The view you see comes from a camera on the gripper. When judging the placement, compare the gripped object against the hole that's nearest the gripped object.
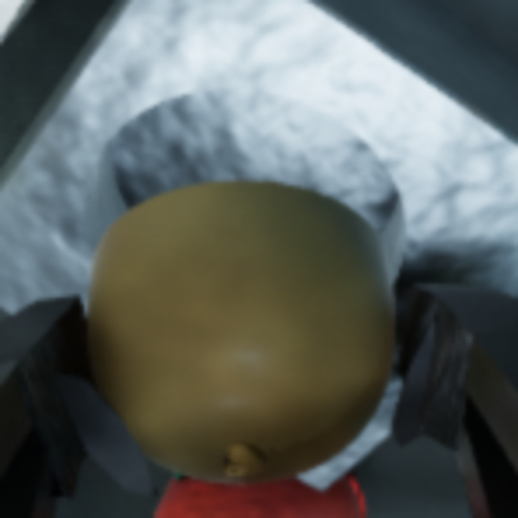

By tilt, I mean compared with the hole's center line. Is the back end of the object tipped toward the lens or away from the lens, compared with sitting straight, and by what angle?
Away from the lens, 15°

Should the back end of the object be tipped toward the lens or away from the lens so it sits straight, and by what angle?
Toward the lens, 15°

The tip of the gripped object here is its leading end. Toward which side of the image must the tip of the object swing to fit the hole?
Right

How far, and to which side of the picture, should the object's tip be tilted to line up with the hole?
11° to the right

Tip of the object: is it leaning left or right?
Left.

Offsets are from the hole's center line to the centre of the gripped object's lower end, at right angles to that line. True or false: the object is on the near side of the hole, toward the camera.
False

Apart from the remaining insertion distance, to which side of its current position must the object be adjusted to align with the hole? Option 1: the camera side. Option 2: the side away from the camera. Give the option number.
1

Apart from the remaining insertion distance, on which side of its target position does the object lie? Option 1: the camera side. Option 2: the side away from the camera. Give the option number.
2
